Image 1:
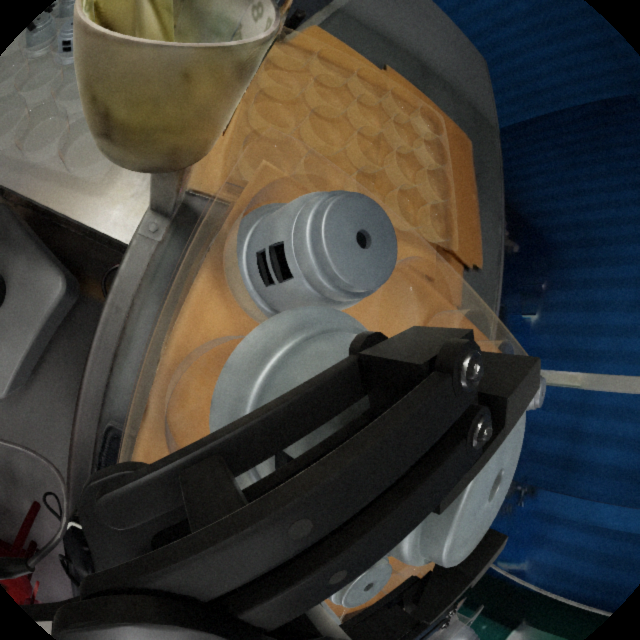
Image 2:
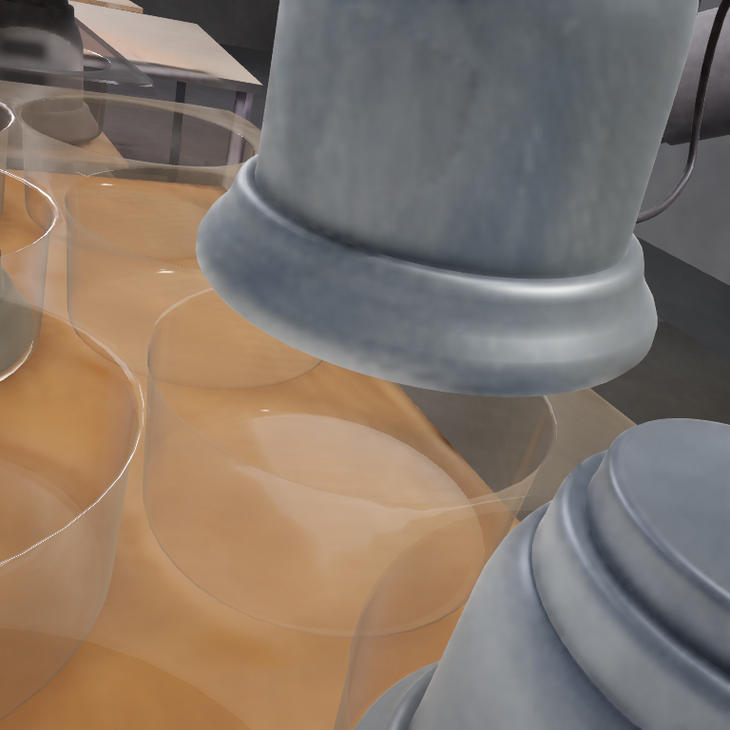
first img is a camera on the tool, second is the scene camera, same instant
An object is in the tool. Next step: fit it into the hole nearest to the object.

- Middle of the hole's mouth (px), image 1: (258, 428)
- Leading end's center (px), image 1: (311, 411)
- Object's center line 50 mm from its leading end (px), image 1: (403, 452)
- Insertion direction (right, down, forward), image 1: [-0.54, -0.01, 0.84]
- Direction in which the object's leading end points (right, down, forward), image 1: [-0.60, -0.03, 0.80]
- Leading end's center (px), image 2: (424, 274)
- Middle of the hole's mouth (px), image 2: (356, 369)
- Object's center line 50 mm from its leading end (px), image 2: (483, 10)
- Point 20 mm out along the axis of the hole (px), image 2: (374, 296)
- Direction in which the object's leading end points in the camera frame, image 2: [-0.16, 0.85, 0.50]
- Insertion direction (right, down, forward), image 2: [-0.22, 0.86, 0.46]
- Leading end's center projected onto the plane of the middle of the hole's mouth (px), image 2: (384, 418)
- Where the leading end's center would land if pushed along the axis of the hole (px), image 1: (277, 393)

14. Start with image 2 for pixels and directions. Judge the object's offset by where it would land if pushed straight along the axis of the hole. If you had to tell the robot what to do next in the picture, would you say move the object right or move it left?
I'd say move it left.

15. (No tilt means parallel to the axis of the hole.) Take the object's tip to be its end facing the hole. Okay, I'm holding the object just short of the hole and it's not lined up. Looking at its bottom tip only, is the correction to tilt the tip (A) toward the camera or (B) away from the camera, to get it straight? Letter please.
A

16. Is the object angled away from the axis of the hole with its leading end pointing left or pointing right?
Right

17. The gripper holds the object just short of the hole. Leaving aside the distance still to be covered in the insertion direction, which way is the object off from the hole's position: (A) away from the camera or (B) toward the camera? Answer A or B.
B

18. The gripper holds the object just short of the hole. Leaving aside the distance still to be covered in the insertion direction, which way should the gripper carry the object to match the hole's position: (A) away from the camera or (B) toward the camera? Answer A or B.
A
